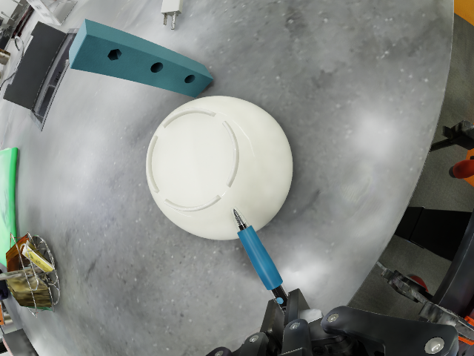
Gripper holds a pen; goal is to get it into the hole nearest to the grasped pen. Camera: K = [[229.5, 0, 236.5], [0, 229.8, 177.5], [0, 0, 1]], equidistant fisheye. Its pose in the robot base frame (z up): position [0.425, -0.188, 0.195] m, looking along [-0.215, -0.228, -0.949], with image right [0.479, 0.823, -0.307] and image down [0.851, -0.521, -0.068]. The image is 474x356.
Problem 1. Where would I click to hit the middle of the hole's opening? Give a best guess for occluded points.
x=156, y=67

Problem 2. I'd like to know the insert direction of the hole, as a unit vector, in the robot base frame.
[-1.00, 0.00, 0.00]

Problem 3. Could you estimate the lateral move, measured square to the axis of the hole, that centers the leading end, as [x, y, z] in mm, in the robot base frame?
[0.0, -1.2, 2.5]

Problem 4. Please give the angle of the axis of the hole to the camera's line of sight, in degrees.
44 degrees

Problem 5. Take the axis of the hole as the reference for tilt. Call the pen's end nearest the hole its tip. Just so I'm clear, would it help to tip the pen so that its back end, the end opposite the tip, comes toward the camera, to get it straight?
Yes

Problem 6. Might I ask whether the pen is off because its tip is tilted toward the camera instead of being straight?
Yes

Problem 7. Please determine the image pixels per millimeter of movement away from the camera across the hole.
0.9

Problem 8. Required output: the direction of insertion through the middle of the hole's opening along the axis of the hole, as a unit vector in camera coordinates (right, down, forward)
[-0.48, -0.85, 0.22]

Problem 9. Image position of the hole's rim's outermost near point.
x=154, y=63

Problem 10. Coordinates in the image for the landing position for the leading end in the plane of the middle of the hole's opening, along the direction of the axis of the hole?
x=159, y=68

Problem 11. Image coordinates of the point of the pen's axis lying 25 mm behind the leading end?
x=252, y=244

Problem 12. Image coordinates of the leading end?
x=232, y=207

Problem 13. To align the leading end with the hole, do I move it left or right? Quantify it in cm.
Left, 0.19 cm

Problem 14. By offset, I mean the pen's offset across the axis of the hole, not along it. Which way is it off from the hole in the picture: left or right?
Right

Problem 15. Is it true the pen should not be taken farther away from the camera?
Yes

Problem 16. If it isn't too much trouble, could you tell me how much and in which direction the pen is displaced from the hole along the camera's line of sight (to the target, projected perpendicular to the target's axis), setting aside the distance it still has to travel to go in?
2.0 mm away from the camera

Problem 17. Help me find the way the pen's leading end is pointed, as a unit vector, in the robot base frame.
[-1.00, 0.03, 0.05]

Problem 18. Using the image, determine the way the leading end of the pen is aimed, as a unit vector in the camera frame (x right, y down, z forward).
[-0.47, -0.87, 0.16]

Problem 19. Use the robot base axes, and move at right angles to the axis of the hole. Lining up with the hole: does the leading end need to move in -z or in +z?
+z

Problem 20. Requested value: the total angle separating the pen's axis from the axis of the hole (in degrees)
3 degrees
